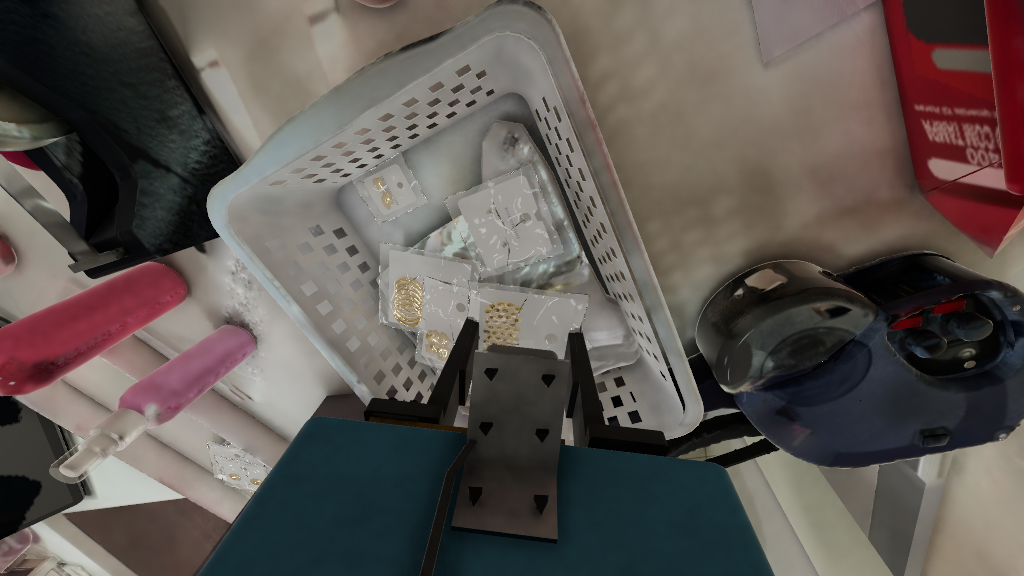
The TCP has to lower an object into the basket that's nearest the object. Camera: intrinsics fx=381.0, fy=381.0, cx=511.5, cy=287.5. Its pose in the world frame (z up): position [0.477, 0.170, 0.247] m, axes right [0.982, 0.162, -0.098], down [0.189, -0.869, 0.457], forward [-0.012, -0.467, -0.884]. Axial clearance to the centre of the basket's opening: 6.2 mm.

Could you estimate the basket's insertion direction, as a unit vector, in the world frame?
[0.00, 0.00, -1.00]
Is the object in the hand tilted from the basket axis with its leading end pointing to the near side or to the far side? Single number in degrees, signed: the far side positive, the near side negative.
-1
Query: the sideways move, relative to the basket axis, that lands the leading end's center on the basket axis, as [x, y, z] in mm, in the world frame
[-30.4, -2.9, 0.0]
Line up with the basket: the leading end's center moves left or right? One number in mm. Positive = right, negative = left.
-30
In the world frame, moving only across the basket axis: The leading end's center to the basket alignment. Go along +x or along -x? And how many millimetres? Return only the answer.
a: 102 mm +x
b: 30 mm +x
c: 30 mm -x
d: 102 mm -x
c
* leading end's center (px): [528, 337]
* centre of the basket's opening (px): [474, 324]
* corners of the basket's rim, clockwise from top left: [214, 207], [533, 9], [694, 423], [443, 486]
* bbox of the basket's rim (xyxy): [214, 9, 694, 486]
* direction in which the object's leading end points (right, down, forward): [0.11, -0.47, 0.88]
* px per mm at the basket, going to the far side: 1.5
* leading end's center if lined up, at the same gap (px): [472, 330]
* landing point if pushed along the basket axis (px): [529, 330]
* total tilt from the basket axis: 1°
